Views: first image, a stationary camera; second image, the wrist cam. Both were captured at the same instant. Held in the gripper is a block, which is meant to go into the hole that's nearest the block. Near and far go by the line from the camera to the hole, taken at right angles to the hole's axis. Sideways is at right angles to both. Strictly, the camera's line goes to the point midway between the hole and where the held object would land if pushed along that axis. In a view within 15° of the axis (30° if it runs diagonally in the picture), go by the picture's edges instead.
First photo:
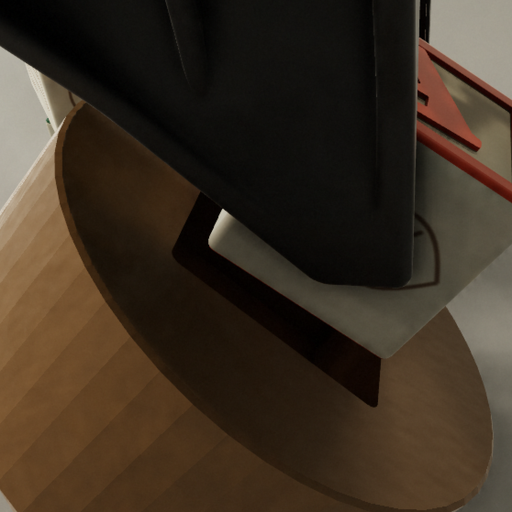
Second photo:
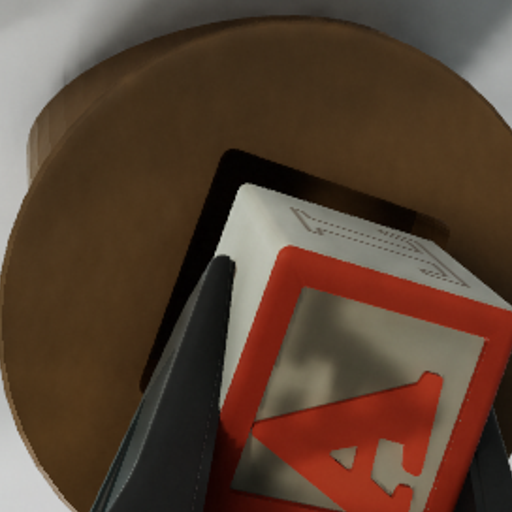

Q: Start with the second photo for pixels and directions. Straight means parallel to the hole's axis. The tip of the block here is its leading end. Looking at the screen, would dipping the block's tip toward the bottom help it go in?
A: Yes
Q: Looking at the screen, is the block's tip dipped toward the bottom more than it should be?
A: No
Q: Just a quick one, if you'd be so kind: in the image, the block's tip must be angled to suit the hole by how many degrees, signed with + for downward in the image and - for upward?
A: +6°
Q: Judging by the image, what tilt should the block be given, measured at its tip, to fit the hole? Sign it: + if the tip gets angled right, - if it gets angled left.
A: 3°
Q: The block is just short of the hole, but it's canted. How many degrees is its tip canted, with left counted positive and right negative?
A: +3°
